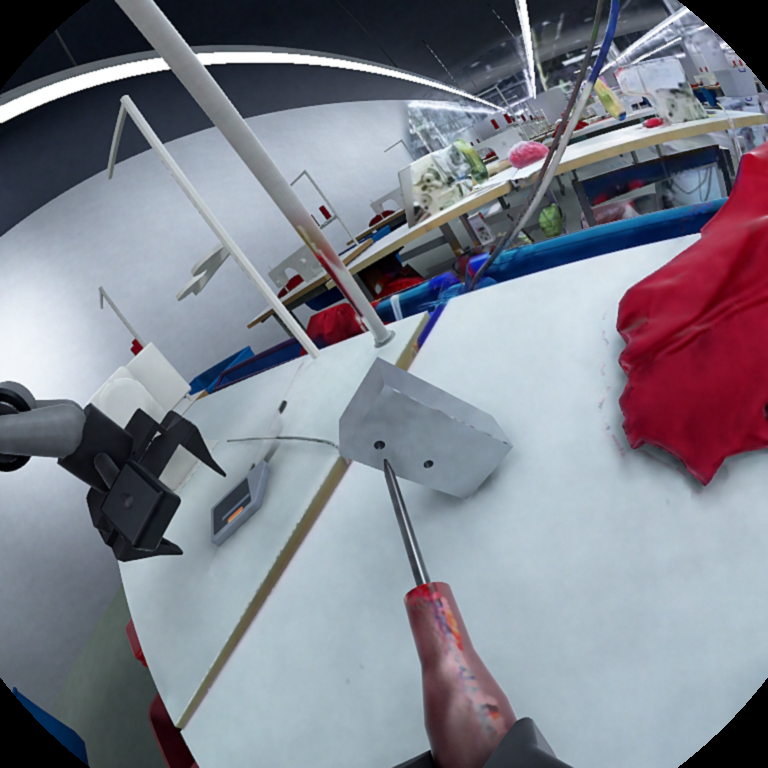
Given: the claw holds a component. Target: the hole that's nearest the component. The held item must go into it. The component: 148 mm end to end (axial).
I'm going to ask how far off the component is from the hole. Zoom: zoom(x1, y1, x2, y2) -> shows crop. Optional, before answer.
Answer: zoom(340, 420, 440, 520)
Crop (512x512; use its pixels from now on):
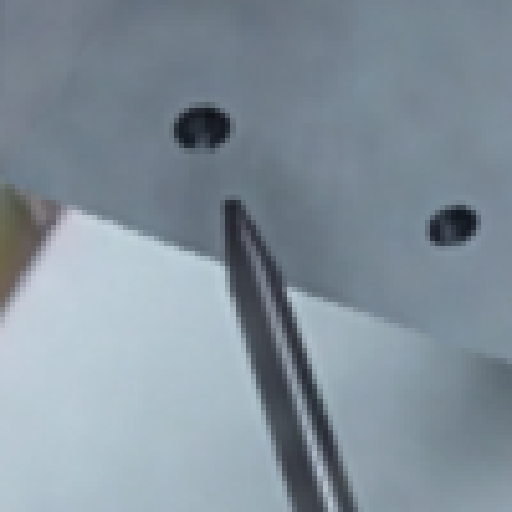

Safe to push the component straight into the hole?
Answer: No. Swing the component's back end 3 deg to the left and 4 deg further from the camera, pivoting on its leading end. Move the component 1 mm to the left and 8 mm nearer to the camera. Then push it straight in.
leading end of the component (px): [232, 206]
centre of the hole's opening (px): [202, 128]
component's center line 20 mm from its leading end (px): [272, 339]
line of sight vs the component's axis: 37 deg
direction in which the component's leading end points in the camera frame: [-0.17, -0.38, 0.91]
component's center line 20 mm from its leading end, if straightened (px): [260, 353]
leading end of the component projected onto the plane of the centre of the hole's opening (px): [229, 191]
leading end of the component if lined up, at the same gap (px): [205, 143]
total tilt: 5 deg
